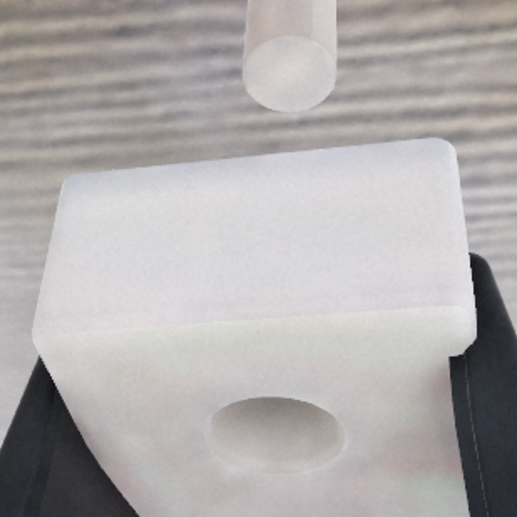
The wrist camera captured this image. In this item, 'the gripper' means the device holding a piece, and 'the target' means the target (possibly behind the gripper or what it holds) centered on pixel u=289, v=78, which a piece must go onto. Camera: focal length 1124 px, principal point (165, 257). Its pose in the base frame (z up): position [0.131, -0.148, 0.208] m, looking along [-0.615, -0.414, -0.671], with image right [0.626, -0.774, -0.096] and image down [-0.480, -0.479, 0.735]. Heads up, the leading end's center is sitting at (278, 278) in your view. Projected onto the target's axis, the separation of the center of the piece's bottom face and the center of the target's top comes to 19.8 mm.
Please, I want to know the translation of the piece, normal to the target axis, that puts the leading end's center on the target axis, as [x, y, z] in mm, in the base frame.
[4.2, 3.3, 0.0]
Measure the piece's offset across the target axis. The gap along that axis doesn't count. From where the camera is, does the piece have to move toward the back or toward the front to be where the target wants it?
front
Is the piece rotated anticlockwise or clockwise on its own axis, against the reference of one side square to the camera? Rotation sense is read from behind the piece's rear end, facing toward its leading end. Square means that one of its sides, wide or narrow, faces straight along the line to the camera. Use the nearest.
Anticlockwise
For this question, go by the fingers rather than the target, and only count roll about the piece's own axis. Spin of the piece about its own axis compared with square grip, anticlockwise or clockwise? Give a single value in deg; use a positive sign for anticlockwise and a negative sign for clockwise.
-9
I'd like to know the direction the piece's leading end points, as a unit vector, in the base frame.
[0.00, 0.02, -1.00]
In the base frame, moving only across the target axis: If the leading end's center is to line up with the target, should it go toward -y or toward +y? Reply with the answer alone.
+y
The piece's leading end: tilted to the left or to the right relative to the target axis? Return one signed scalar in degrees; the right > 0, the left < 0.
-1
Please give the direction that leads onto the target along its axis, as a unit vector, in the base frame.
[0.00, 0.00, -1.00]
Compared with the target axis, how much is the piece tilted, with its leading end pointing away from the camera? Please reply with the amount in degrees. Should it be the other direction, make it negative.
-1
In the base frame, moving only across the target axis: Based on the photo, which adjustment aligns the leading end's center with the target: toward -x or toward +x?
+x
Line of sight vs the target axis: 38°
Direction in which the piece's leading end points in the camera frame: [0.08, -0.75, 0.66]
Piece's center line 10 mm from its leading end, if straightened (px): (275, 374)
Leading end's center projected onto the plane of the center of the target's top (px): (284, 122)
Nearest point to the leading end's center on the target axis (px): (284, 233)
